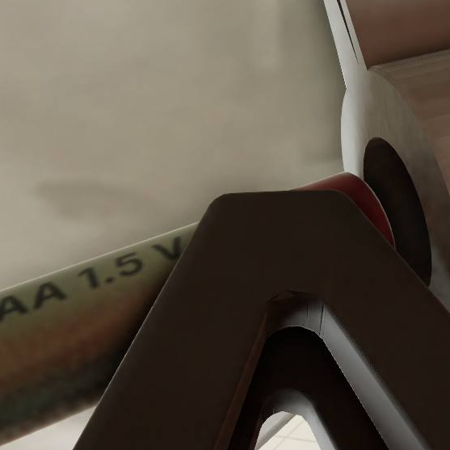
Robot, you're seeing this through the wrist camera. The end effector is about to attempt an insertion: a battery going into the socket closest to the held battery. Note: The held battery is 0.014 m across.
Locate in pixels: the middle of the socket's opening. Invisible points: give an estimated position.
(394, 216)

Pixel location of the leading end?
(376, 223)

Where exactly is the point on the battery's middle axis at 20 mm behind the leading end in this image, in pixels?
(217, 283)

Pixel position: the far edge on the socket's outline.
(371, 222)

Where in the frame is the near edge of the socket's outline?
(422, 208)

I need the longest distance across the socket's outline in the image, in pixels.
166

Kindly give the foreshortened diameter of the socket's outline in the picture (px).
52

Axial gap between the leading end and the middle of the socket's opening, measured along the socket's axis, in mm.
0.6 mm

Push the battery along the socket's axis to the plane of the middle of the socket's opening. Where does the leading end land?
(380, 222)

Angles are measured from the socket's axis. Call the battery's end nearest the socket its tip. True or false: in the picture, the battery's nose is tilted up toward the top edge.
True

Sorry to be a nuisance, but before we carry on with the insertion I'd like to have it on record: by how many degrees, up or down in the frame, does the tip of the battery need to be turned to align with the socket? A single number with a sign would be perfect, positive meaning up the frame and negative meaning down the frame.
-4.9°

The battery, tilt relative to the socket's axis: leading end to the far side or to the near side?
Far side

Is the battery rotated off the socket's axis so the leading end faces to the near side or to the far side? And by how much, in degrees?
6.0° to the far side

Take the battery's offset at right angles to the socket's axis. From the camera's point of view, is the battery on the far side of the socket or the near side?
The far side

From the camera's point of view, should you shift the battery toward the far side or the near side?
The near side

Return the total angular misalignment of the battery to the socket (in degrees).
7.7

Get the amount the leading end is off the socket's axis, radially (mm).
5.6
